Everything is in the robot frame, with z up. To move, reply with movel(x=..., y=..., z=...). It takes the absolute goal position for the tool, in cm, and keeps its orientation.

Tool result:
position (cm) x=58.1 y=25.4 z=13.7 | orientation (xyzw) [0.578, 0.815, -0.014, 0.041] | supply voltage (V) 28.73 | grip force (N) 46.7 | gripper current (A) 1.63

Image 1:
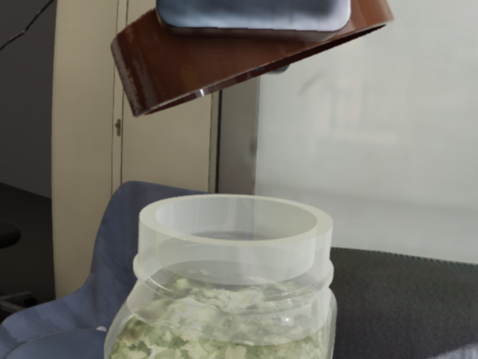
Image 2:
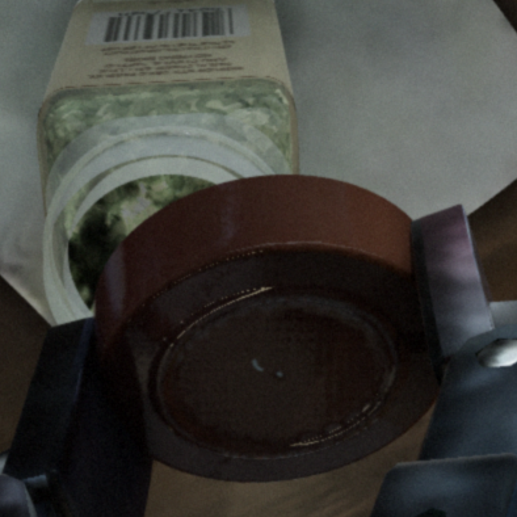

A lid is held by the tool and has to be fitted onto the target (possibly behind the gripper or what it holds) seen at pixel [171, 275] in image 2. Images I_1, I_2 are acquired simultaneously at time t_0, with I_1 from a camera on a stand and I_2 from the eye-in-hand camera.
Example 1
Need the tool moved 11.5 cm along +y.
movel(x=58.1, y=36.9, z=13.7)
